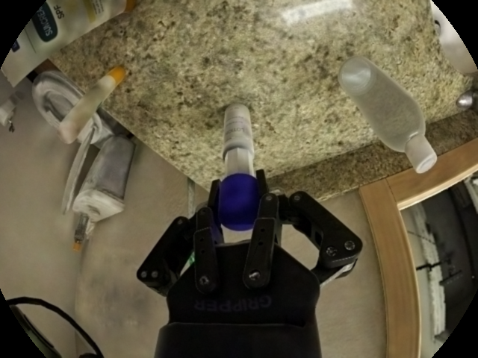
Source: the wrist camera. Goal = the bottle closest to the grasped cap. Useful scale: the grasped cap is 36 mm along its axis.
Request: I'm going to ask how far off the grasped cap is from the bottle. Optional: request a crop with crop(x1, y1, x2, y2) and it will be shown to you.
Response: crop(160, 140, 310, 290)
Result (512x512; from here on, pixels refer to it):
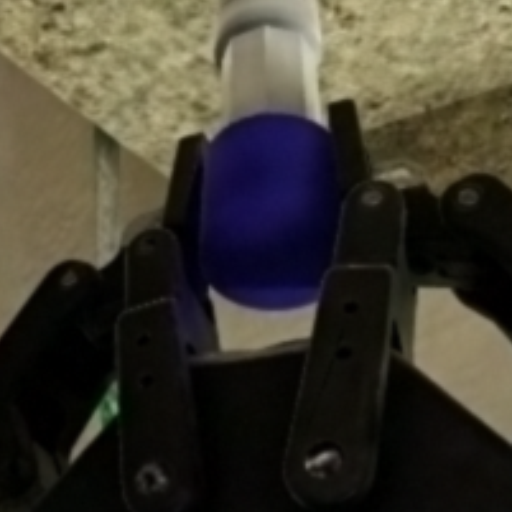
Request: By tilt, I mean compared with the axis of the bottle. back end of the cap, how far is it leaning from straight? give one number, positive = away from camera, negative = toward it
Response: -13°
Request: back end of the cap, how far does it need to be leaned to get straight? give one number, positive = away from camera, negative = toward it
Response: +13°
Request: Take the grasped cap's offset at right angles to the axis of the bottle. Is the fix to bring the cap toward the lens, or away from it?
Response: Away from the lens, 15 mm.
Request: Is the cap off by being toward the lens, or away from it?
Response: Toward the lens, 15 mm.
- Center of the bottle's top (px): (270, 141)
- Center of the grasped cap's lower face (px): (273, 165)
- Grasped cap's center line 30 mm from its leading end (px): (276, 259)
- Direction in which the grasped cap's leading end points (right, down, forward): [-0.02, -0.68, 0.73]
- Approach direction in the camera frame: [-0.03, -0.83, 0.56]
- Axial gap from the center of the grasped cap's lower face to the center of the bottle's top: 17 mm
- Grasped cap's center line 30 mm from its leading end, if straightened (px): (277, 273)
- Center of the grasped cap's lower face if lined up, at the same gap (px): (272, 193)
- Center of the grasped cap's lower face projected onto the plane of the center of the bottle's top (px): (271, 111)
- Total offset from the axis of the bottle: 15 mm
